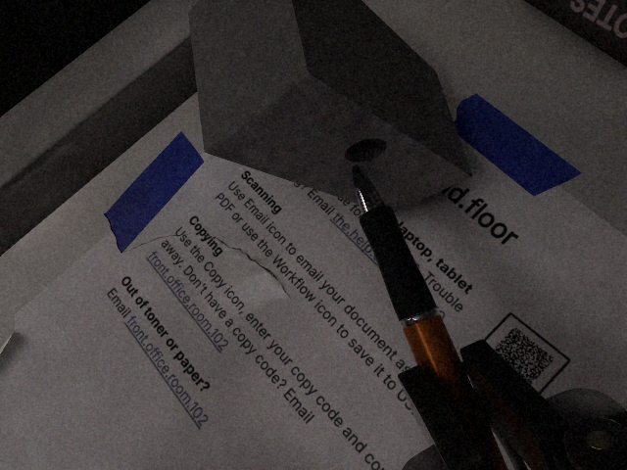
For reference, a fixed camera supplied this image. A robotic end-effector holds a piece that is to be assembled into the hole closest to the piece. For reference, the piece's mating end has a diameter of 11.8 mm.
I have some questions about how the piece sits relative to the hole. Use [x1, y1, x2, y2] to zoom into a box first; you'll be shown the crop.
[250, 140, 450, 340]
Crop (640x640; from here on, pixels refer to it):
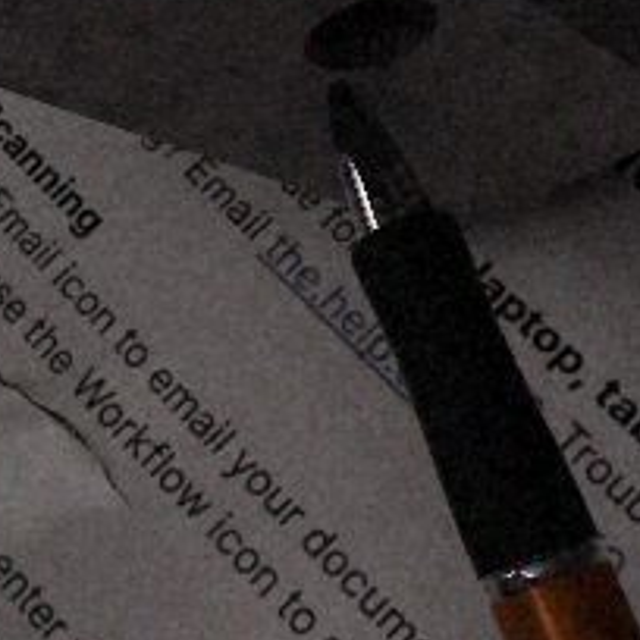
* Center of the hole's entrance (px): (371, 34)
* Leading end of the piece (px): (337, 85)
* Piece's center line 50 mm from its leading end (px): (525, 527)
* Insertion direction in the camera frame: [-0.18, -0.92, 0.33]
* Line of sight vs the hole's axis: 61.3°
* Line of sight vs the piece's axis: 65.9°
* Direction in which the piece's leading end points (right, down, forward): [-0.33, -0.89, 0.31]
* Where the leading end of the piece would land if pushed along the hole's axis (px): (332, 67)
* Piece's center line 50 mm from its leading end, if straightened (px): (452, 546)
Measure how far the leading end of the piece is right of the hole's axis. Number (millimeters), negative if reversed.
-5
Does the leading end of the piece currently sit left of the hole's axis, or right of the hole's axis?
Left
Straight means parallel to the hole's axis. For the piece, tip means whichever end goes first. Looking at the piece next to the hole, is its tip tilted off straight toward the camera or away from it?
Its tip is tilted off toward the camera.
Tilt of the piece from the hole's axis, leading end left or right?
Left
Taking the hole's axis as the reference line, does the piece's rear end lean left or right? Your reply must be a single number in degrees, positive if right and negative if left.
8.2
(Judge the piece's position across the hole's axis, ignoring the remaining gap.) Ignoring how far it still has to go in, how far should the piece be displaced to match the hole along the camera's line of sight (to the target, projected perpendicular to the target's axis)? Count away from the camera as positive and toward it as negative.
-5 mm
